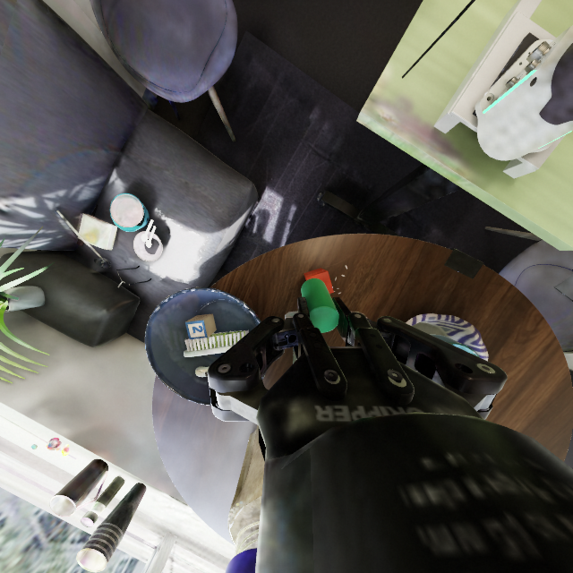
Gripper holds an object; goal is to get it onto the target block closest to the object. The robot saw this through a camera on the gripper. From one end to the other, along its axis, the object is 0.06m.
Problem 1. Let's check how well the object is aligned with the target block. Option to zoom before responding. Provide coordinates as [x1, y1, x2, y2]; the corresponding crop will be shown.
[250, 230, 350, 330]
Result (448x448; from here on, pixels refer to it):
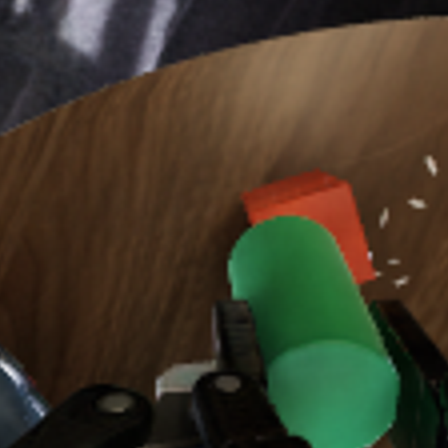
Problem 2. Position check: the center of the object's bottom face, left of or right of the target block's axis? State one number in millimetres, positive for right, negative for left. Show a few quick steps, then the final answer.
Leading end at (284, 263), target block at (313, 245)
Gap along the axis ≈ 17.2 mm
Pushed straight on, it lands at (278, 252)
Its miss has a component of 35.1 px left
Scale that way ≈ 3.56 px/mm
Offset = 35.1 / 3.56 = 9.9 mm
=> -9.9
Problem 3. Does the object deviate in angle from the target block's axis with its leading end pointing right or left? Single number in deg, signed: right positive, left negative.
-3
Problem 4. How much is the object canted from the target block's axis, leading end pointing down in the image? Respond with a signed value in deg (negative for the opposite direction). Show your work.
Leading end at (284, 263)
50 mm back along its center line: (317, 377)
If it were straight, that would be at (309, 310)
The difference has a component of 70.1 px down in the image
At about 4.83 px/mm, that's 70.1 / 4.83 = 14.5 mm
Its back end leans asin(14.5 / 50) = 17° that way, so its leading end points up in the image
=> -17
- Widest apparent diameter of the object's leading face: 112 px
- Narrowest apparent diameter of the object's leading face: 95 px
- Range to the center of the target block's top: 22.0 cm
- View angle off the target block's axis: 12 deg
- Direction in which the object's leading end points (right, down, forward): [0.00, -0.45, 0.89]
